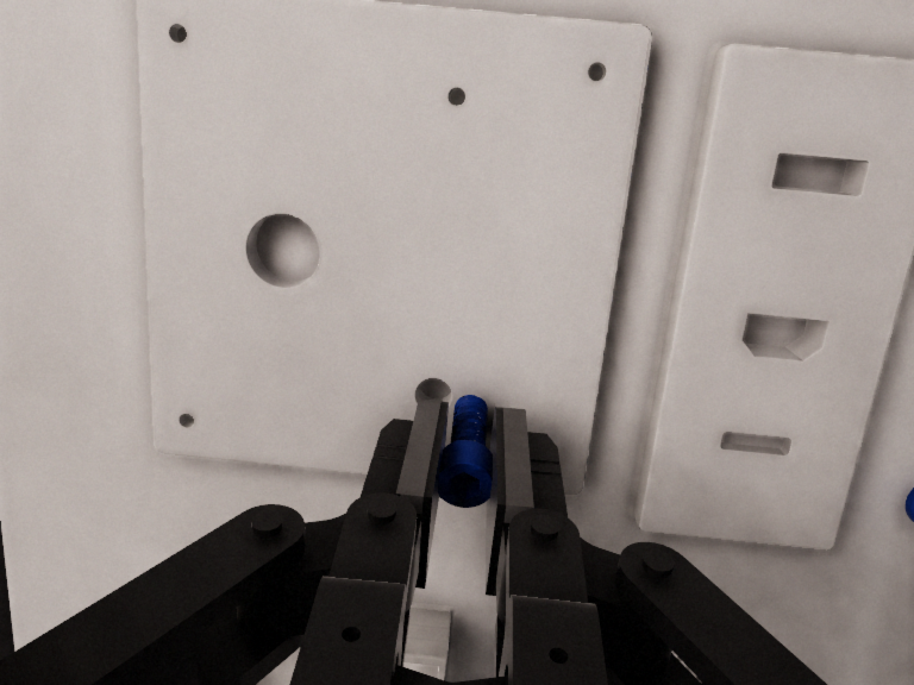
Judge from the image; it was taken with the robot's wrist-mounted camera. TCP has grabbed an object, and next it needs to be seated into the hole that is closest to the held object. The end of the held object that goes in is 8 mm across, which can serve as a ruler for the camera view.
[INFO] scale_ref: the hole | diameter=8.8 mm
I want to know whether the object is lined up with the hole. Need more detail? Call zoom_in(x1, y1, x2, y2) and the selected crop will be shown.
zoom_in(350, 310, 560, 520)
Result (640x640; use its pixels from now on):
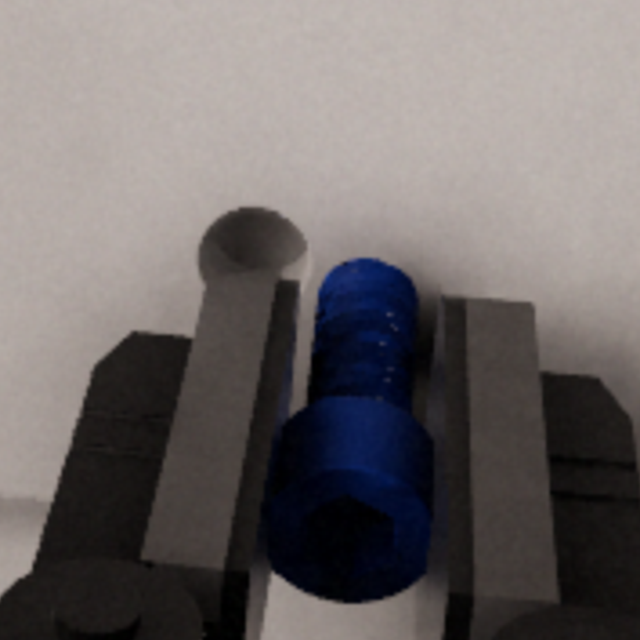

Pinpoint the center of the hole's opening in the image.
(254, 261)

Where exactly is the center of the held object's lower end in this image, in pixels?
(368, 295)

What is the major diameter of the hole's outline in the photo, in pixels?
111 px

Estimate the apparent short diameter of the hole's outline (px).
103 px

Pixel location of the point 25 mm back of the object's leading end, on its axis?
(351, 507)

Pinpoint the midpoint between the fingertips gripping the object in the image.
(355, 445)

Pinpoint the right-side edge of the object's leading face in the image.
(418, 302)

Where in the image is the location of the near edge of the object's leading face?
(375, 254)

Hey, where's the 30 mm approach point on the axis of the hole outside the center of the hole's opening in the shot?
(219, 421)

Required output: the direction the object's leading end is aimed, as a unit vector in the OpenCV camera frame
[0.07, -0.52, 0.85]

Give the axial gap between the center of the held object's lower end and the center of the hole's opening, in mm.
1.5 mm

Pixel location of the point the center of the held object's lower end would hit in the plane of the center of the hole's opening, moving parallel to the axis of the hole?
(369, 288)

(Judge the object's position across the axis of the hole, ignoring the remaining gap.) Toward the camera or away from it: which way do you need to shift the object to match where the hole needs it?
Toward

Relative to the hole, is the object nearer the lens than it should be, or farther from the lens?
Farther

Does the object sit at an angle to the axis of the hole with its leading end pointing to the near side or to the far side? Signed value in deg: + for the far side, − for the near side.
-14.3
